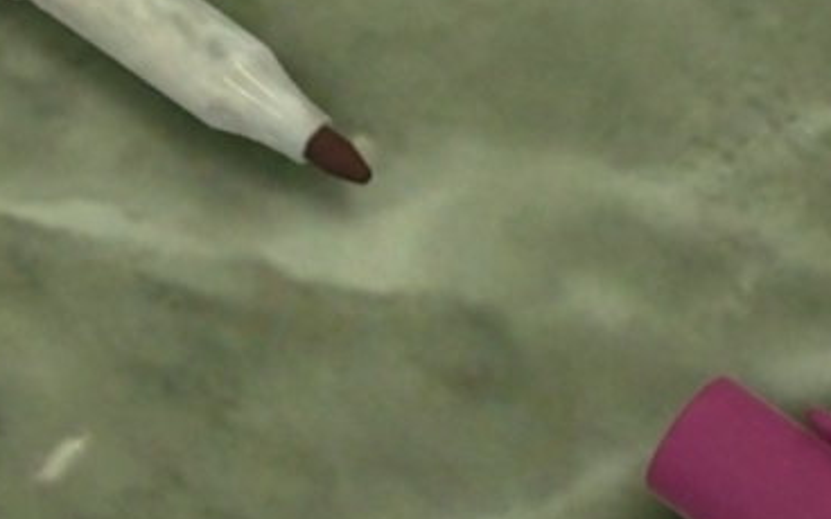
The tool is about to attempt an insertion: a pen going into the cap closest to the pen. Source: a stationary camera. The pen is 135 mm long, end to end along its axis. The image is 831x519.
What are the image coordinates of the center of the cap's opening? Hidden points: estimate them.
[687, 432]
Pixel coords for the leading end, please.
[369, 180]
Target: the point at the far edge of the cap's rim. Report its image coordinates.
[699, 440]
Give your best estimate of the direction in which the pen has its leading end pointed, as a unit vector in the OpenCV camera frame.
[0.76, 0.54, -0.37]
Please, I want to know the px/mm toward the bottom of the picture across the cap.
13.0
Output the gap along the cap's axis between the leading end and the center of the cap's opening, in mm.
33.7
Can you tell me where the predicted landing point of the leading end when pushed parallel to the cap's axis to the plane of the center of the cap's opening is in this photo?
[704, 418]
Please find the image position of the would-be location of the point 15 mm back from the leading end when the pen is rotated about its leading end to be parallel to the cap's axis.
[228, 79]
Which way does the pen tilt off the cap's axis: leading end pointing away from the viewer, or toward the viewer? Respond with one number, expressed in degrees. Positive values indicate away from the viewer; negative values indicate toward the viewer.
0
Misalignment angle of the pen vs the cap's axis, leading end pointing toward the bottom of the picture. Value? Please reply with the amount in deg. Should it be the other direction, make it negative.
0
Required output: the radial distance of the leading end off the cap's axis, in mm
2.5
